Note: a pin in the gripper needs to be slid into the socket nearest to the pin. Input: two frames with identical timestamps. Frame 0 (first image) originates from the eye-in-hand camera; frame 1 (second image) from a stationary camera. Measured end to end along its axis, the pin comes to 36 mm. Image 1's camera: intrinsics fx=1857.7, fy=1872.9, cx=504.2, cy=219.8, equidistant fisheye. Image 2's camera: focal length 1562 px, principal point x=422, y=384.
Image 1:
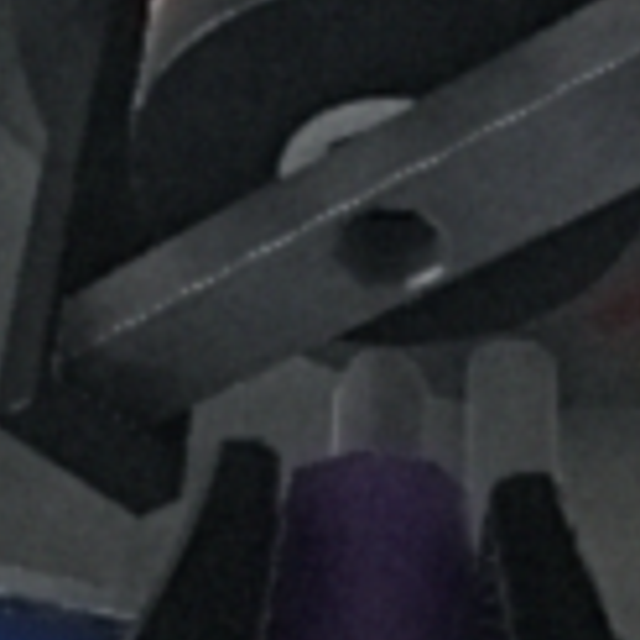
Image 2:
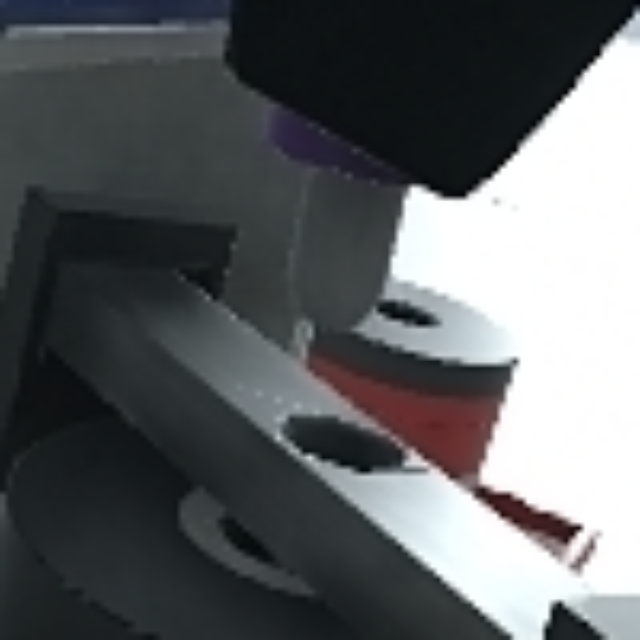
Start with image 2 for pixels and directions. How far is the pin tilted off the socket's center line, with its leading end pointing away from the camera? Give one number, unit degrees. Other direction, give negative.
-0.6
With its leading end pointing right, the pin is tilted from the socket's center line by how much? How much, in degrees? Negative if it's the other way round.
3.9
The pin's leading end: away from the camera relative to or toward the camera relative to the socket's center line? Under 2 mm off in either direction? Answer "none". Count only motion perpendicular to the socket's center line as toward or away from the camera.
none
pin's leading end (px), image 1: x=383, y=364
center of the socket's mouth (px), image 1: x=389, y=249
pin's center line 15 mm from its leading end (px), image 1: x=376, y=507
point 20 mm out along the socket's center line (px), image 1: x=382, y=423
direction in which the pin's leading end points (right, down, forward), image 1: [0.01, -0.78, 0.62]
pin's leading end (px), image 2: x=327, y=320
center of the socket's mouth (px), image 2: x=342, y=442
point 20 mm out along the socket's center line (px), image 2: x=408, y=228
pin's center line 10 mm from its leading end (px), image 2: x=352, y=208
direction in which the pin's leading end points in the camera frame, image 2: [-0.22, 0.93, 0.30]
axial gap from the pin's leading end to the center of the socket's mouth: 10.3 mm
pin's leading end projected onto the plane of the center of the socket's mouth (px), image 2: x=296, y=428
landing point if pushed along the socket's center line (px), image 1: x=387, y=279
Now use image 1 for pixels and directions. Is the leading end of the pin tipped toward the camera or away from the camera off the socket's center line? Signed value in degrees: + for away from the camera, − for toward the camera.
-3.9
